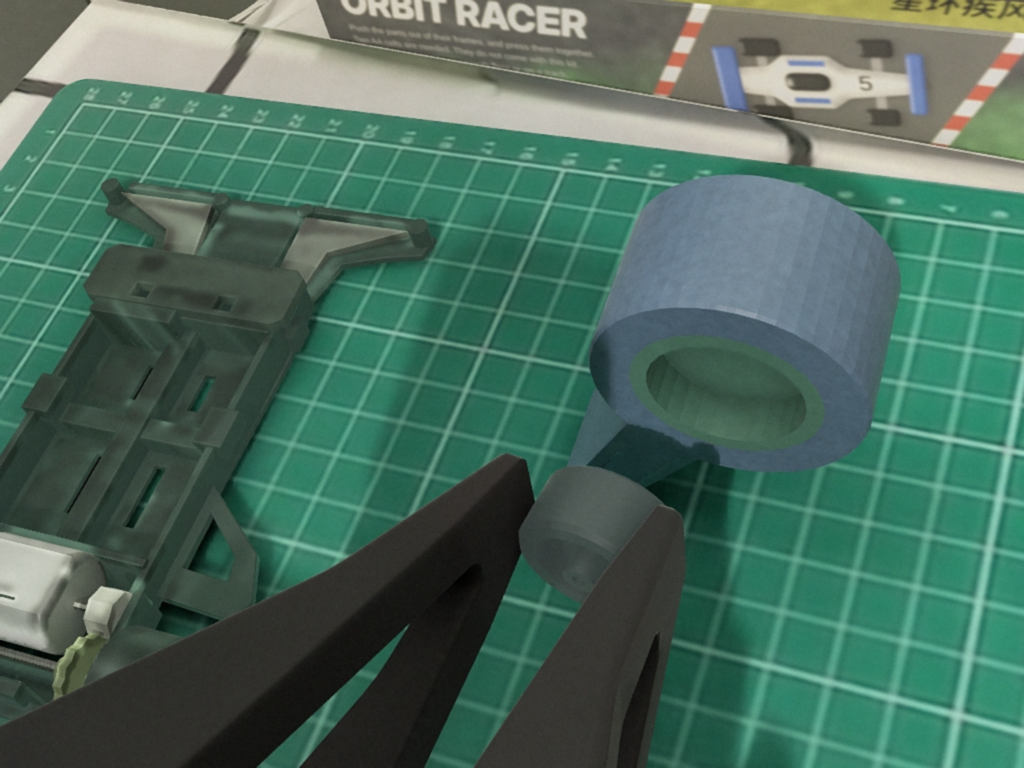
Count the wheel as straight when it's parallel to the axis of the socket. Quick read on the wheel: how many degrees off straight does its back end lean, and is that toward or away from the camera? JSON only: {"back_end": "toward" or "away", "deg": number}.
{"back_end": "toward", "deg": 3}

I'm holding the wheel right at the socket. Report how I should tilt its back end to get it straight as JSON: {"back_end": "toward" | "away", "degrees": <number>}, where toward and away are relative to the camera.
{"back_end": "away", "degrees": 3}

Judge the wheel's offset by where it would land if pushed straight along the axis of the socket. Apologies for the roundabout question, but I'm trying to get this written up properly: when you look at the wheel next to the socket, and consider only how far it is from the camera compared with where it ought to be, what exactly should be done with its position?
Move it closer to the camera

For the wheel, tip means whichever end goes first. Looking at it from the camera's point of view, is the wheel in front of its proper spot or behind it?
behind

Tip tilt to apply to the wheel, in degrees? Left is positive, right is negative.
+9°

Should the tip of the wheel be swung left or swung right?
It should be swung left.

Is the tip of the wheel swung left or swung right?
It's swung right.

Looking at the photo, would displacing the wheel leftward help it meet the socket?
No

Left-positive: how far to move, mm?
-10.0 mm
